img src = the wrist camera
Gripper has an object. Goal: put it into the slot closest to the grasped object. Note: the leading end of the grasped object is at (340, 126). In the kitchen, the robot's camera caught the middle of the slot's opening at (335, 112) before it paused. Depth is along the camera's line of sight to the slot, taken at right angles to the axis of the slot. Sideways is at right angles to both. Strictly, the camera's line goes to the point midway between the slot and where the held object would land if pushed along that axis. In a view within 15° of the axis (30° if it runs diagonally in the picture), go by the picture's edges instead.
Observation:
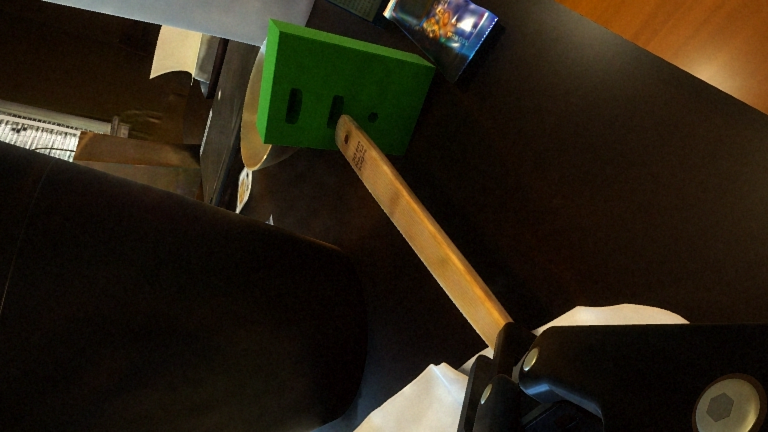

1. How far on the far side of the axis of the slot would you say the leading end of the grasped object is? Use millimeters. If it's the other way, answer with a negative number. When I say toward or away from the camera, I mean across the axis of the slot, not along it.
8.0
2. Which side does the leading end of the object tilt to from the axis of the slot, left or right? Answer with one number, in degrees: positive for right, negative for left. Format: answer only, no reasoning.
-1
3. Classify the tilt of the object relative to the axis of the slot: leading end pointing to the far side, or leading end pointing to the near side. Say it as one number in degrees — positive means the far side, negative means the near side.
1
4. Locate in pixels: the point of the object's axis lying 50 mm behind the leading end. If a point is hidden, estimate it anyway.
(368, 162)
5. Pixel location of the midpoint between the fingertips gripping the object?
(519, 362)
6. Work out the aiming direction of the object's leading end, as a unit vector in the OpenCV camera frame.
[-0.41, -0.59, 0.70]
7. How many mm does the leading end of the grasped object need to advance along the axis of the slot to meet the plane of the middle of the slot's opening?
5.1 mm
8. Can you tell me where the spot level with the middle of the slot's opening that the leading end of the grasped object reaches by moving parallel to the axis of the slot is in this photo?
(338, 123)
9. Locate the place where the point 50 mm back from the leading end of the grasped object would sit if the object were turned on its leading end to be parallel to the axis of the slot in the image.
(367, 164)
